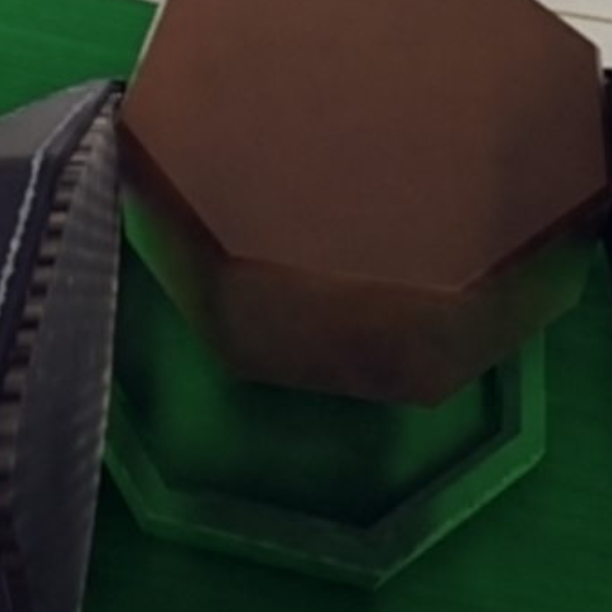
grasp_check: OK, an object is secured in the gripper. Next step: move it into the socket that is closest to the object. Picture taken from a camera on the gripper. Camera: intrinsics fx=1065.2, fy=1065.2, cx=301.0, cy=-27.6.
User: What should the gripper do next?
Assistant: Tilt the object's tail end 10.3° right, pivoting on its bottom. Shift the object 1 mm left and 3 mm closer to the camera. Then guide it straight in.
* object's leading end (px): (357, 200)
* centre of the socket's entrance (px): (309, 291)
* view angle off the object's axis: 38.2°
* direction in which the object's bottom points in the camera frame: [-0.03, 0.77, 0.64]
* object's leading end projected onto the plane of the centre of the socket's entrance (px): (327, 274)
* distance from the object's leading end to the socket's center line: 3 mm
